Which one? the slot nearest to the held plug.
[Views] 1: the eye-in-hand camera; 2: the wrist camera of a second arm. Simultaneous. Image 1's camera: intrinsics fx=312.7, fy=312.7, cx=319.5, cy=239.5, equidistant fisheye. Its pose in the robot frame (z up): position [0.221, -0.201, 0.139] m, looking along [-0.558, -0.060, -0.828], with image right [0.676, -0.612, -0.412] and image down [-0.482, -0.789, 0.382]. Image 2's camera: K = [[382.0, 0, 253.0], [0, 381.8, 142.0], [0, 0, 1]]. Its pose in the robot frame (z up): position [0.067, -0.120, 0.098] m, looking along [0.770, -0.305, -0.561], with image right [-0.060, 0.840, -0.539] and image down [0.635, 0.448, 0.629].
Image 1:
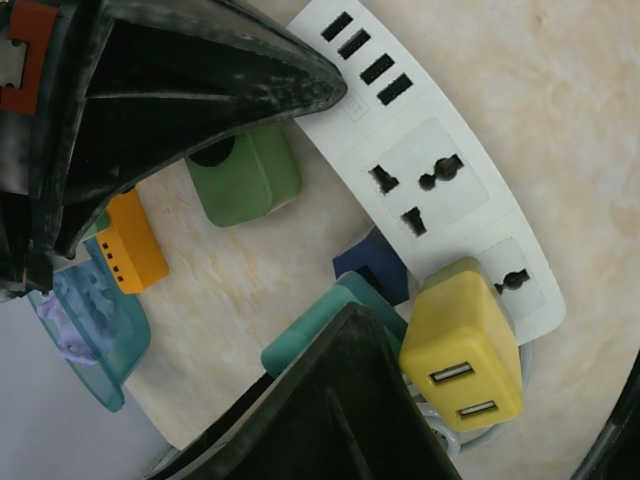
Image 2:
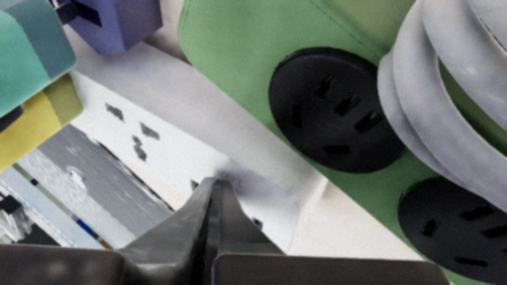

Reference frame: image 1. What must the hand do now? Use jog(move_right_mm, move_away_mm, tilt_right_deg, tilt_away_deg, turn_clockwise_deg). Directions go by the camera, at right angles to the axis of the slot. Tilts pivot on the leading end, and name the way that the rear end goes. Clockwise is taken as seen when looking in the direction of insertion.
jog(-8.9, -4.9, 5, 1, 12)
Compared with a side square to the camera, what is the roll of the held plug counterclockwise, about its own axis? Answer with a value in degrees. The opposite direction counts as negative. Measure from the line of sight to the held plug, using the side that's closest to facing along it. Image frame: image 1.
-14
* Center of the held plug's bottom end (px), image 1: (382, 298)
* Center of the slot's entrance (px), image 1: (370, 280)
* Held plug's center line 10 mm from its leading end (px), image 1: (374, 310)
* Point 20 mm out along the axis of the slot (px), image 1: (355, 304)
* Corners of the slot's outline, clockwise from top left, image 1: (354, 271), (366, 264), (385, 289), (373, 295)
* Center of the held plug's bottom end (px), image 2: (64, 5)
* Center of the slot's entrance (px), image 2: (86, 12)
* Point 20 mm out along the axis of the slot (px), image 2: (40, 38)
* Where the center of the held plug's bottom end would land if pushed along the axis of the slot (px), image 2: (67, 4)
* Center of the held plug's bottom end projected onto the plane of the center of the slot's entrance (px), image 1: (383, 297)
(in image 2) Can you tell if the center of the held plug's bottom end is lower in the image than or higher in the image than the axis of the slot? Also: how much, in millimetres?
Higher, 5.5 mm
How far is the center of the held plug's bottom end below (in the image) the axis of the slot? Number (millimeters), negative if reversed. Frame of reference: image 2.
-5.5
